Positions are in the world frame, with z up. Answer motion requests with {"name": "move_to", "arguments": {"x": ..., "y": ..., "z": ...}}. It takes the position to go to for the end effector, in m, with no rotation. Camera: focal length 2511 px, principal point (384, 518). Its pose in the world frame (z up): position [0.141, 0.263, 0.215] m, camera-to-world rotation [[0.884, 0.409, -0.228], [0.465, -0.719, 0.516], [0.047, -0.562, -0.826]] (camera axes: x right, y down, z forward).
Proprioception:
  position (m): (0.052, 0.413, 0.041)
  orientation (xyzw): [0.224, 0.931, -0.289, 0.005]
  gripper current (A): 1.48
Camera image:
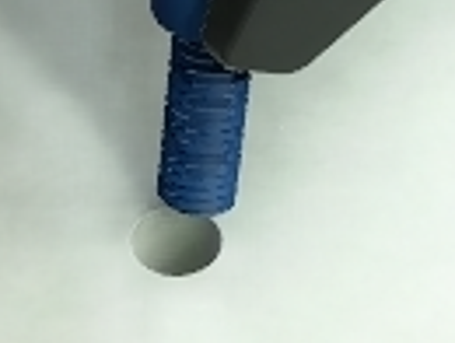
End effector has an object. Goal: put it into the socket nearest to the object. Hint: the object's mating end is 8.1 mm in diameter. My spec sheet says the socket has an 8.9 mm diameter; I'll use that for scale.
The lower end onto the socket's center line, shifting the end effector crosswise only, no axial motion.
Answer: {"name": "move_to", "arguments": {"x": 0.052, "y": 0.409, "z": 0.041}}
